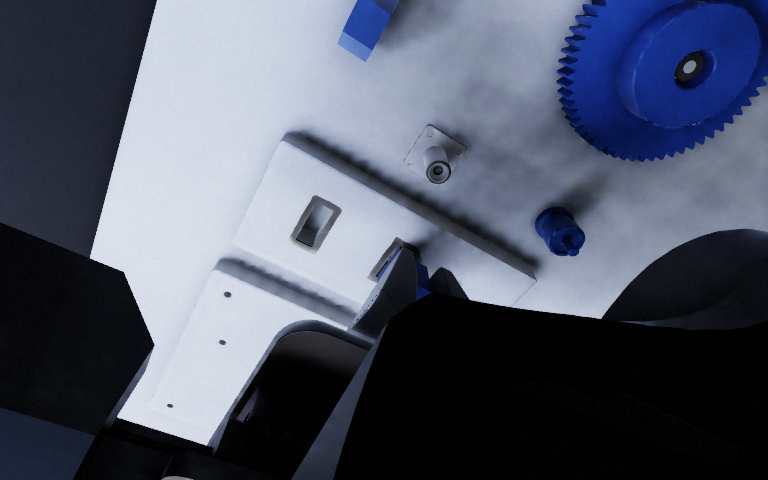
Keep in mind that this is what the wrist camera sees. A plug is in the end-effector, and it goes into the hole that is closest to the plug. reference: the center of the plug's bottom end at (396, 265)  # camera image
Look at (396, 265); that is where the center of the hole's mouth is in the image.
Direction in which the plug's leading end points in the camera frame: [-0.01, -0.48, 0.88]
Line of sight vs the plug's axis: 32°
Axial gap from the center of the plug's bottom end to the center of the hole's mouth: 2.4 mm
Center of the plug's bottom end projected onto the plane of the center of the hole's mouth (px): (396, 261)
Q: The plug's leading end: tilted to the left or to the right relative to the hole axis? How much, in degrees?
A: 2° left
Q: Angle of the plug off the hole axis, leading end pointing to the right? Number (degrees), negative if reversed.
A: -2
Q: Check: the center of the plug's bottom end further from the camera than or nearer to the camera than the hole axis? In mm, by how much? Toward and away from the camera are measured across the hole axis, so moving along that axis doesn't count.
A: 2.0 mm nearer
